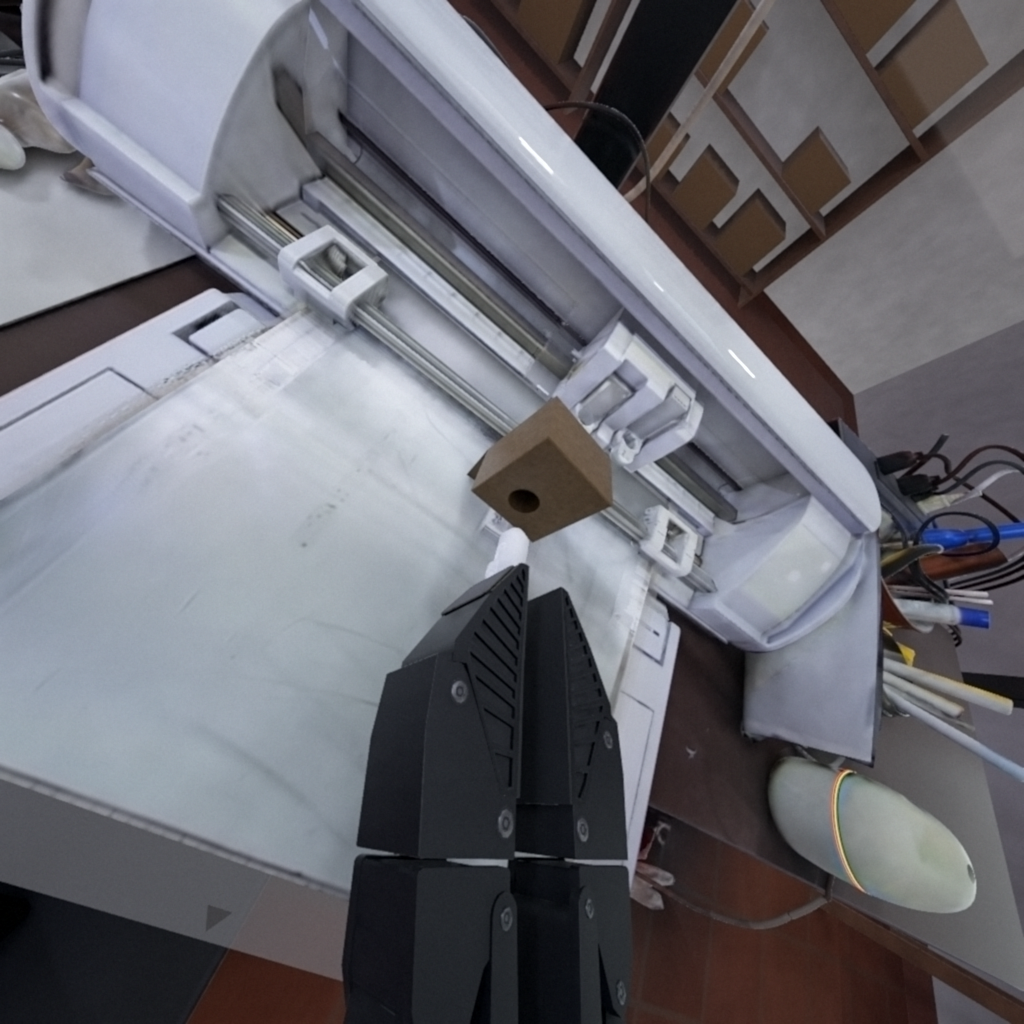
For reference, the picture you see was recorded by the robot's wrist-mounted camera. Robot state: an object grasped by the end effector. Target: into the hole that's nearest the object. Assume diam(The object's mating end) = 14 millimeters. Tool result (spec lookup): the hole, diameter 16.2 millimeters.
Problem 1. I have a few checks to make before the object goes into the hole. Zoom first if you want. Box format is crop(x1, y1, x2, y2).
crop(430, 460, 550, 580)
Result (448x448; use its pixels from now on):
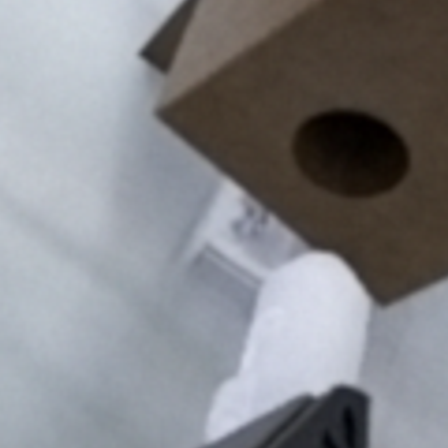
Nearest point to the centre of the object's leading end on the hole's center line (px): x=331, y=234
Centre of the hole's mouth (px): x=350, y=155
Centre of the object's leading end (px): x=322, y=265

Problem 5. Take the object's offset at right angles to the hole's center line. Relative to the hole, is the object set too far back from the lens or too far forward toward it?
Too far back from the lens, 6.3 mm.

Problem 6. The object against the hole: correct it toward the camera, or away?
toward the camera
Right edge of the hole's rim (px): x=409, y=169
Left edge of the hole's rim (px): x=291, y=141

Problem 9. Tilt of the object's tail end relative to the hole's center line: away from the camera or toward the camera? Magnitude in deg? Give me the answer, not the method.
Away, 8 deg
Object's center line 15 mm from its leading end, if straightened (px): x=300, y=357
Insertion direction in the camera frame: [0.19, -0.70, 0.69]
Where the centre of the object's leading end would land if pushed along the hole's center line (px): x=342, y=186
